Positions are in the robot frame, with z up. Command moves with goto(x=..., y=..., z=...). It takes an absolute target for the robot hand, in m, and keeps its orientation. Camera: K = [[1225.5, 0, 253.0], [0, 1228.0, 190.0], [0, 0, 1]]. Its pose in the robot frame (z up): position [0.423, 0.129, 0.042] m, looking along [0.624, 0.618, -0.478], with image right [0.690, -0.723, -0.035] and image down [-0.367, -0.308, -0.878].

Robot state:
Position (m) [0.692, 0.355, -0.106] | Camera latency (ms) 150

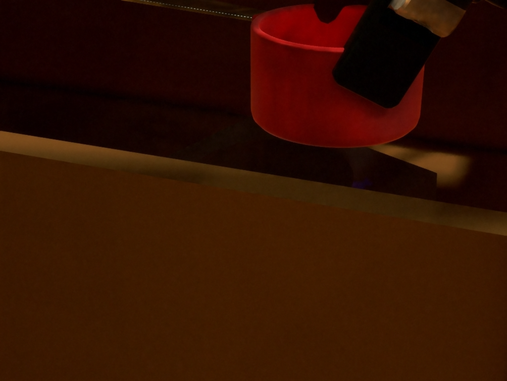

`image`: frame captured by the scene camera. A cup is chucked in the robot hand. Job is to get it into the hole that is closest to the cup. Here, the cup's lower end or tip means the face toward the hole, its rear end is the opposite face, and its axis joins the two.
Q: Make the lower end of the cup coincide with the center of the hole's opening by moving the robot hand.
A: goto(x=0.685, y=0.378, z=-0.131)
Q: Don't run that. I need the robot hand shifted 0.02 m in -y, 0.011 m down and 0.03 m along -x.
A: goto(x=0.662, y=0.335, z=-0.117)
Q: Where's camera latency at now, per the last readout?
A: 150 ms
